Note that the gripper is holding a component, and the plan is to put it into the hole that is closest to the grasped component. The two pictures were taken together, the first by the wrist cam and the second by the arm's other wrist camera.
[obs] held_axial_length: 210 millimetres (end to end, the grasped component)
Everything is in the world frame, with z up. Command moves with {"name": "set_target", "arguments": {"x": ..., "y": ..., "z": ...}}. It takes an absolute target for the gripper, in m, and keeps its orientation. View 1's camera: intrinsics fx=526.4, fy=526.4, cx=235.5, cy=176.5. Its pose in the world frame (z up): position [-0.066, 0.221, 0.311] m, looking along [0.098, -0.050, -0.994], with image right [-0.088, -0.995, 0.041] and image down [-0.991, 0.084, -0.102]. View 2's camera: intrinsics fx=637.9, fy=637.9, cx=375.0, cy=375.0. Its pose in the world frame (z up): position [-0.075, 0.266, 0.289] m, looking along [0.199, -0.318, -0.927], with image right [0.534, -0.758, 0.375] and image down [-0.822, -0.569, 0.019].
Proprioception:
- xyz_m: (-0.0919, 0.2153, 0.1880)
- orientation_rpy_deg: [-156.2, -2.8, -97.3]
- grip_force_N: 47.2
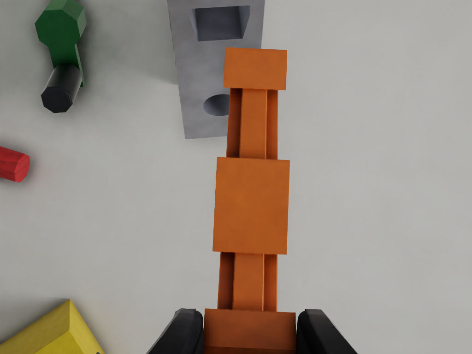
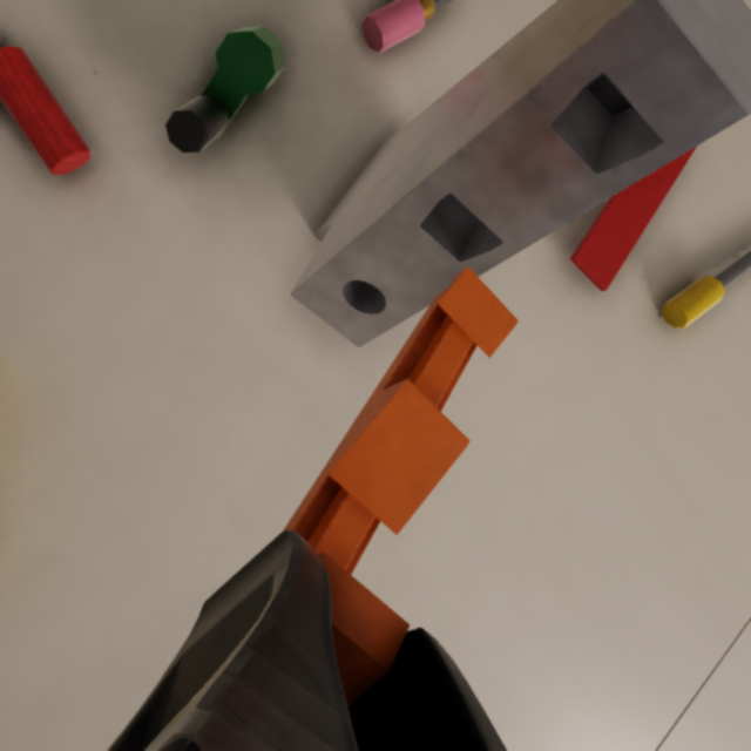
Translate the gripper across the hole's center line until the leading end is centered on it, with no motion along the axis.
{"name": "set_target", "arguments": {"x": -0.0945, "y": 0.2251, "z": 0.1817}}
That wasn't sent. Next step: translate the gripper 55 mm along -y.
{"name": "set_target", "arguments": {"x": -0.0919, "y": 0.1603, "z": 0.1880}}
